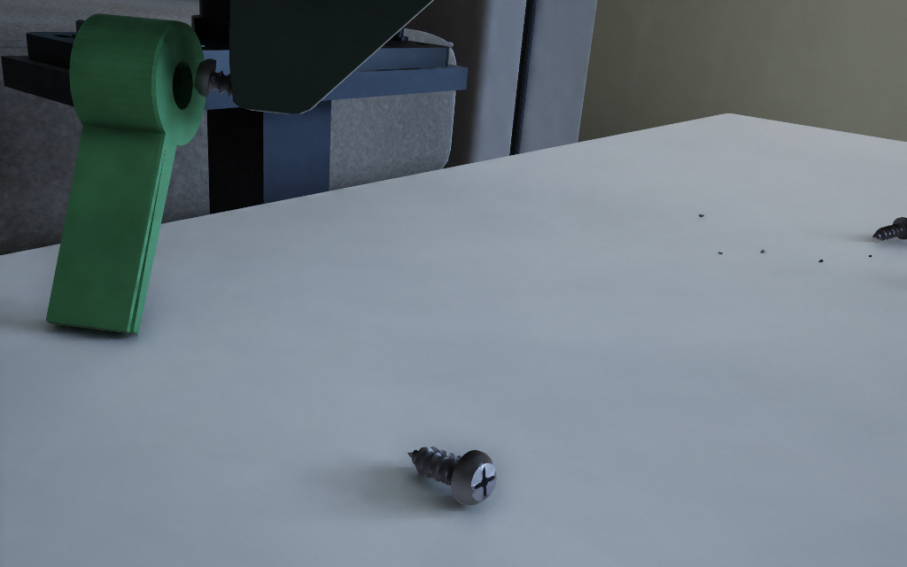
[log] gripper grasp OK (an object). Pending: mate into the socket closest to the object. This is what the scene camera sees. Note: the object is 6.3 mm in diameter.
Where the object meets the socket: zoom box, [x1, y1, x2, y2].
[130, 20, 250, 140]
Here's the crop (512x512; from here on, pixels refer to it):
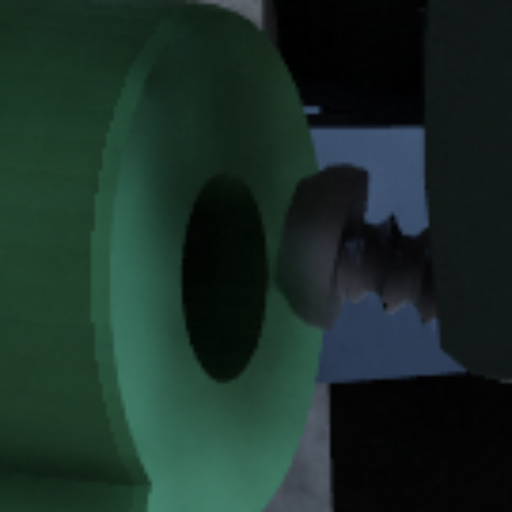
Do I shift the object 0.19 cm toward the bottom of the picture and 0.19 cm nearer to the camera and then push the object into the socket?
Not yet. That move goes the wrong way. Tilt the object's tail end 11.2° toward the top of the picture and 14.7° nearer to the camera, pivoting on its leading end. Shift the object 0.19 cm toward the bottom of the picture and 0.19 cm further from the camera. Then guide it straight in.
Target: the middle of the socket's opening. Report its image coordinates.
(225, 277)
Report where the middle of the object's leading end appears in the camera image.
(288, 233)
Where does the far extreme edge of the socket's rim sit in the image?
(267, 281)
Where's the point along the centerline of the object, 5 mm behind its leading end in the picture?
(419, 272)
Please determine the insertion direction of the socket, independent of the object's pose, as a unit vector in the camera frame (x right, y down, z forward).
[-0.99, -0.11, 0.07]
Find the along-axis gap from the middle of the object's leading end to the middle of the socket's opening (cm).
0.32
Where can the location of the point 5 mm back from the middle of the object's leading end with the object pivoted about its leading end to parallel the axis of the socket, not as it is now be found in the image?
(415, 245)
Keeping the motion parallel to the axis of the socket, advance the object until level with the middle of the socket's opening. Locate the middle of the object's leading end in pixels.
(205, 225)
